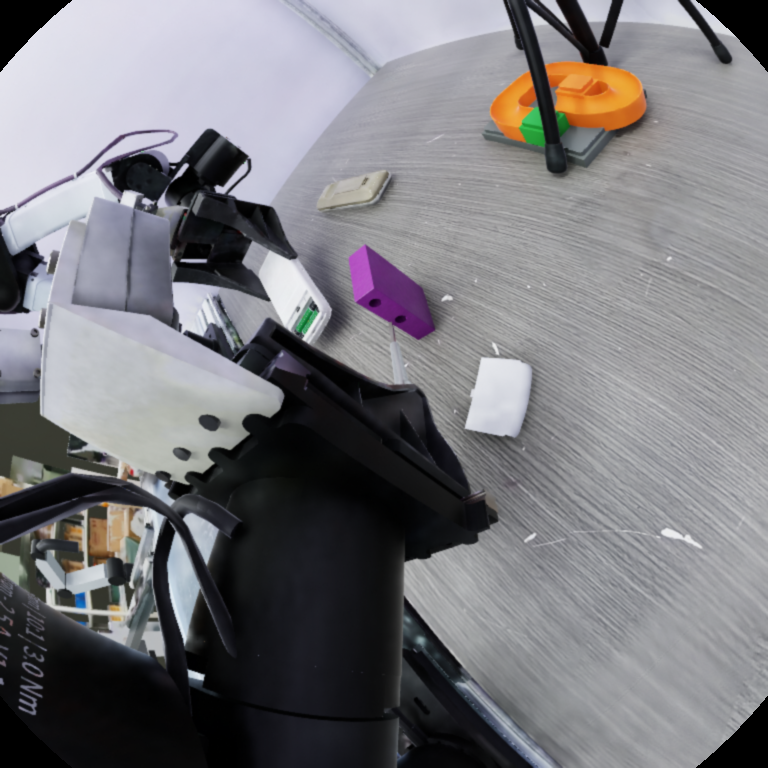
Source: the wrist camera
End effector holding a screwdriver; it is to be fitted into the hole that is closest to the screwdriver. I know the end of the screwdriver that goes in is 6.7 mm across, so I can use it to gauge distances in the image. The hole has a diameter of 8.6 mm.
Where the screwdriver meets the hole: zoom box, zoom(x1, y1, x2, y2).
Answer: zoom(330, 270, 430, 370)
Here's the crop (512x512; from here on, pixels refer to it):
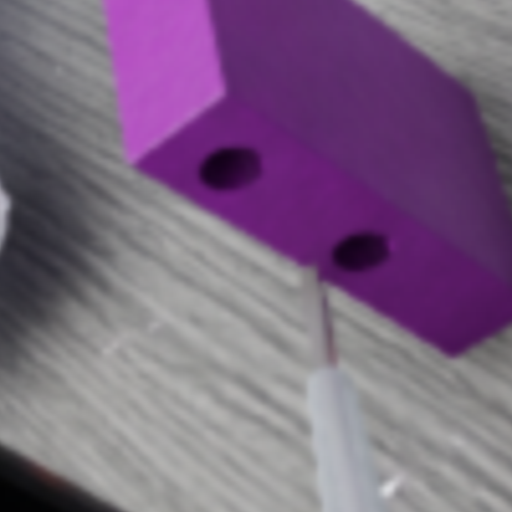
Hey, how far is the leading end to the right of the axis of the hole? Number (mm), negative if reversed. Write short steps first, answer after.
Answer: Leading end at (307, 270), hole at (361, 252)
Gap along the axis ≈ 0.9 mm
Pushed straight in, it lands at (306, 265)
Its miss has a component of 56.8 px left
Scale that way ≈ 7.11 px/mm
Offset = 56.8 / 7.11 = 8.0 mm
So: -8.0
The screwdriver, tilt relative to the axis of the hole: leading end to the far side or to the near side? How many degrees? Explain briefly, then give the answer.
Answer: If it were straight, the screwdriver would be seen about 53° from end-on
It's seen about 40° from end-on
Its rear end leans 53 - 40 = 13° to the near side, so its leading end points to the far side
So: Far side, 13 degrees
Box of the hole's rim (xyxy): [331, 232, 391, 271]
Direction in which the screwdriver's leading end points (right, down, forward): [-0.11, -0.76, 0.64]
